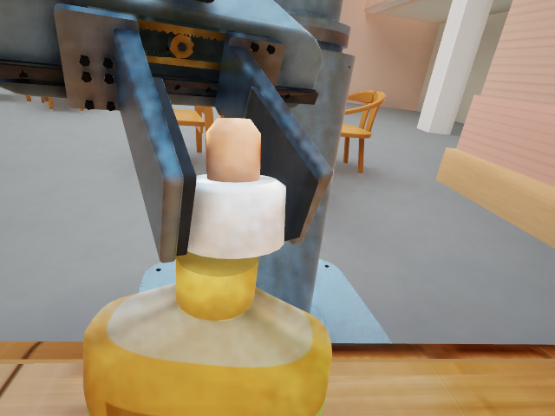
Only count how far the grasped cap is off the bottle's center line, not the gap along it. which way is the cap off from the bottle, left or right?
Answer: right

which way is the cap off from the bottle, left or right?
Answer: right

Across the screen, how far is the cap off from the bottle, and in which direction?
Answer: 4 mm to the right

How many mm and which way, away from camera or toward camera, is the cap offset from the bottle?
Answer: 2 mm away from the camera.

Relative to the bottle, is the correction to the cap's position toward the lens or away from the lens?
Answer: Toward the lens

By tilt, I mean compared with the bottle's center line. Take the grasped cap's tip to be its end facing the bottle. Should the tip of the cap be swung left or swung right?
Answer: It should be swung left.

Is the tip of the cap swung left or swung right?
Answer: It's swung right.

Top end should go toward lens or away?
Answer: toward

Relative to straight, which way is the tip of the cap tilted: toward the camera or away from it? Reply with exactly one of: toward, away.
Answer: toward

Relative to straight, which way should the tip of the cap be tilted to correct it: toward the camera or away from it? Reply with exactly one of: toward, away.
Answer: away
